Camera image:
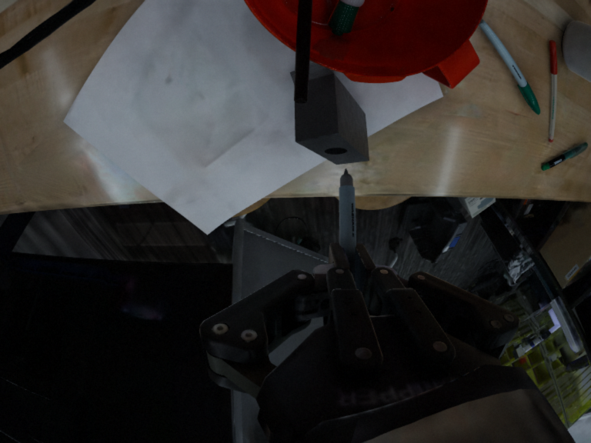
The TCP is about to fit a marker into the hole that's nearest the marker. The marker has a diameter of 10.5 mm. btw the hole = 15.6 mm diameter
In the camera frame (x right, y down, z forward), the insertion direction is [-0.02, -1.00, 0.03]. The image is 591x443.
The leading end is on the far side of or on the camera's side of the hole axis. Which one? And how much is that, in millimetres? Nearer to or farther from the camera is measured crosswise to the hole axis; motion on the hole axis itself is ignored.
Hard to tell from this view: somewhere between 6.0 mm to the camera's side and 4.0 mm to the far side. I'd look again from closer, or from another side.
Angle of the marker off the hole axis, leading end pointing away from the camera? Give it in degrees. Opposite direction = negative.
15.4
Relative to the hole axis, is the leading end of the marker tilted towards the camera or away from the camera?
away
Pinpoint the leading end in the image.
(345,168)
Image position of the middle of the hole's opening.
(335,151)
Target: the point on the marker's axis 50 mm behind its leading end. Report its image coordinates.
(347,240)
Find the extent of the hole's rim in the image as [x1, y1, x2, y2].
[324, 147, 347, 154]
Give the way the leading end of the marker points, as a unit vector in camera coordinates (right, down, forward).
[0.04, -0.96, 0.29]
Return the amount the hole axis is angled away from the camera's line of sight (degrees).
73.0°
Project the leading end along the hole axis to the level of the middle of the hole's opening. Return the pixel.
(345,151)
